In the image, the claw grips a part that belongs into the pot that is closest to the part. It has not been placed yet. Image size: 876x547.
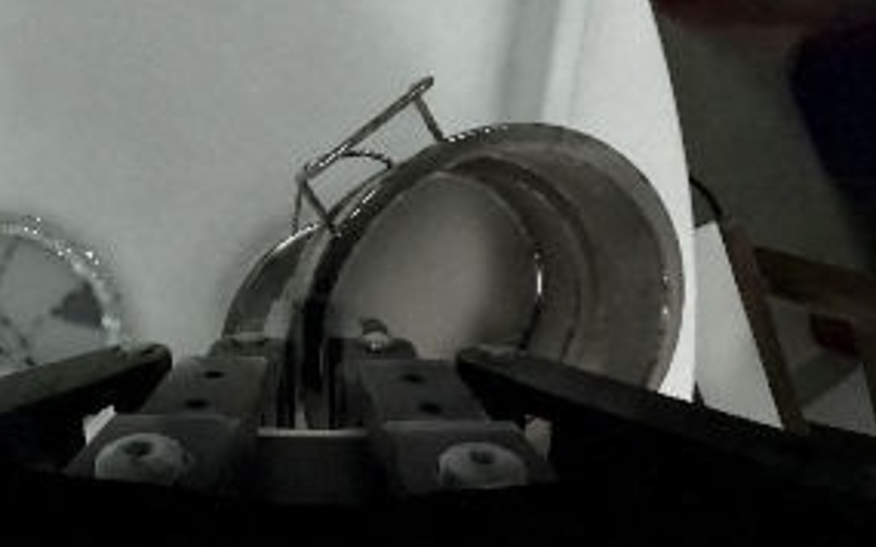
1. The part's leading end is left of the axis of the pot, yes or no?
no

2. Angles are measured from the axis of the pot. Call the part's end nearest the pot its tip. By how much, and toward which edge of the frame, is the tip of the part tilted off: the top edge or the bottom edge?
4° toward the top edge

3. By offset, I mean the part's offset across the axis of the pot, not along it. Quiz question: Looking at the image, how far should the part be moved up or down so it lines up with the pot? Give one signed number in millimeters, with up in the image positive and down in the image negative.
-21.6 mm

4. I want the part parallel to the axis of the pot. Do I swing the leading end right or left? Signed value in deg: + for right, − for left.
+5

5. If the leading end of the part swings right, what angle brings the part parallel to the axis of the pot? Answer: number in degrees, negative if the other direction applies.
+5

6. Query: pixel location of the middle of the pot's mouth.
(367, 361)

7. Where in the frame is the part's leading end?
(419, 301)

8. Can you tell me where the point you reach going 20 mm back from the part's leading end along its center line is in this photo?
(449, 319)

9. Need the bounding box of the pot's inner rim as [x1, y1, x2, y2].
[230, 225, 496, 486]

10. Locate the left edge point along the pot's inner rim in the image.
(228, 366)

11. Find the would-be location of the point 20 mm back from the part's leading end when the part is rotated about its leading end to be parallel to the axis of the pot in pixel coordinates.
(443, 315)

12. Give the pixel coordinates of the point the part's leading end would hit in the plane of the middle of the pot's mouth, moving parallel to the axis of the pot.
(409, 295)
